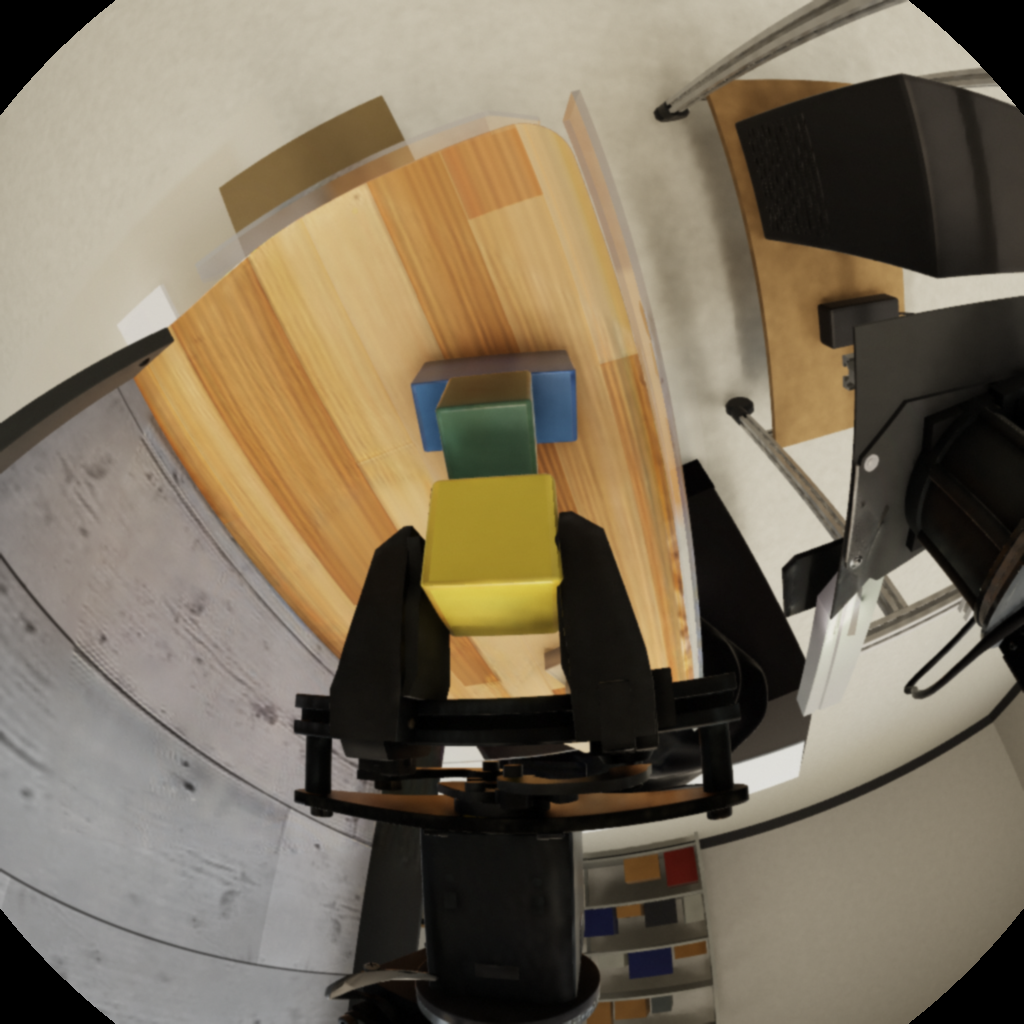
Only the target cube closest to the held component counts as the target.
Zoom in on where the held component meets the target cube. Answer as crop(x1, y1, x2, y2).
crop(340, 300, 720, 680)
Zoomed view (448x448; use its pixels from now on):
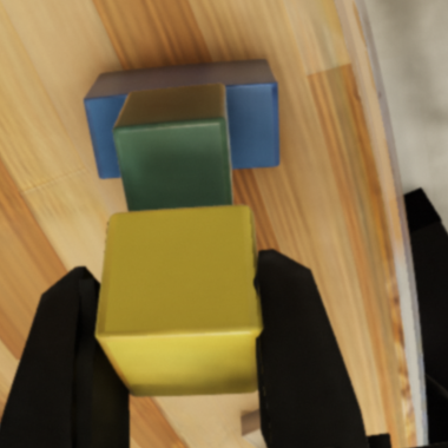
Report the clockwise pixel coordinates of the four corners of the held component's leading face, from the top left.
(106, 210), (253, 201), (254, 282), (134, 288)
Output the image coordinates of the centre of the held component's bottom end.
(187, 249)
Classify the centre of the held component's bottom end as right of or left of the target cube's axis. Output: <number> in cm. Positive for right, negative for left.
0.49
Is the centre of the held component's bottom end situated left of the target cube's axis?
No
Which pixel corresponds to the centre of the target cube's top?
(174, 176)
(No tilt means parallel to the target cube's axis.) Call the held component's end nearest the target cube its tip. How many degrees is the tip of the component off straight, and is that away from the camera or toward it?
18°, toward the camera
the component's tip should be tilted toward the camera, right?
no
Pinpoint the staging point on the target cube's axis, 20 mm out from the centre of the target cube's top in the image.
(168, 216)
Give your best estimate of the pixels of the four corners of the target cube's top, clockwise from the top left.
(110, 128), (225, 118), (233, 221), (130, 228)
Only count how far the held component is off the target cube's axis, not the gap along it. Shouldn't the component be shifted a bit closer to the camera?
Yes
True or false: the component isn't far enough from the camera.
False
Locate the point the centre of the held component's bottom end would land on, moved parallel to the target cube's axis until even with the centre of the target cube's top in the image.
(191, 190)
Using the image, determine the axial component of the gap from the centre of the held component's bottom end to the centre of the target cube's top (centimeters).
2.70 cm
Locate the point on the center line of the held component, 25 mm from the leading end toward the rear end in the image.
(186, 351)
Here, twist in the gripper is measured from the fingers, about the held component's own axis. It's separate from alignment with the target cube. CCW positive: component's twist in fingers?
-6°
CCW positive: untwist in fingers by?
+6°
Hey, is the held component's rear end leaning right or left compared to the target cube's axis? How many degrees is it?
Right, 4°
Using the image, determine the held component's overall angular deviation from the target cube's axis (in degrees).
18°
